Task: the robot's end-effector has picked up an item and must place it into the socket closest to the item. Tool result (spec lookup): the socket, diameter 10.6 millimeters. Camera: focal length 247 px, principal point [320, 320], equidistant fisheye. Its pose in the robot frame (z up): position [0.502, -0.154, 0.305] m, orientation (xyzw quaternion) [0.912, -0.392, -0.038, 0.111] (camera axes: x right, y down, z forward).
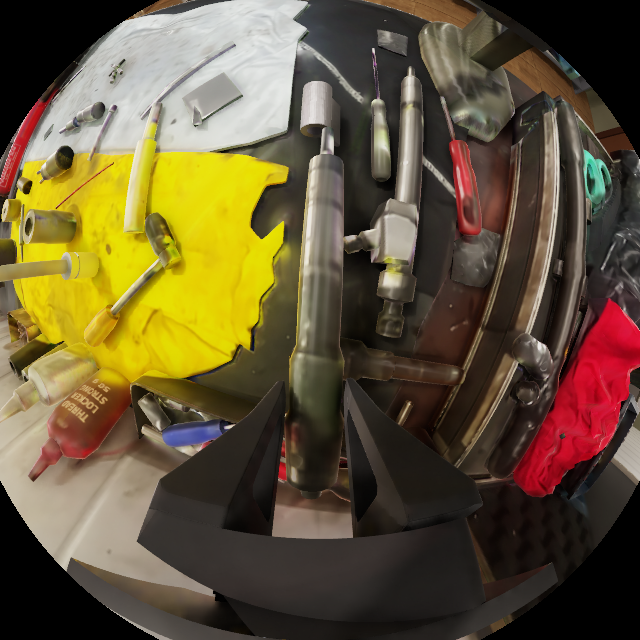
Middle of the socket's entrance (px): [315, 130]
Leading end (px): [328, 130]
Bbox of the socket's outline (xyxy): [307, 126, 324, 134]
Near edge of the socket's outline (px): [315, 126]
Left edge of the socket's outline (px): [306, 130]
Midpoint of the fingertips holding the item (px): [314, 389]
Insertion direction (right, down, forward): [0.03, -0.97, -0.23]
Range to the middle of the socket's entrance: 17.0 cm
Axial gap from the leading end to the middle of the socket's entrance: 2 mm
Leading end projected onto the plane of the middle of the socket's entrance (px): [328, 128]
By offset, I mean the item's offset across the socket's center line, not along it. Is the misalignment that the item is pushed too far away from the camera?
No
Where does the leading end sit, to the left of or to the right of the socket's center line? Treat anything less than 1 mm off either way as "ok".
Right
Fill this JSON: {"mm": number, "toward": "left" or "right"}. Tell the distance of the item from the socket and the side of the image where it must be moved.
{"mm": 8, "toward": "left"}
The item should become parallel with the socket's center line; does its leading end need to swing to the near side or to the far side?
Near side
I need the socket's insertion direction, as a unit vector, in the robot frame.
[0.75, 0.66, 0.00]
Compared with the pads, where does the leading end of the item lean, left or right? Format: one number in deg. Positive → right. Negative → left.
1
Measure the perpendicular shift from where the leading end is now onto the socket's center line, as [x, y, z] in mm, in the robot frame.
[-5.0, 5.7, -4.4]
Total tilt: 15°
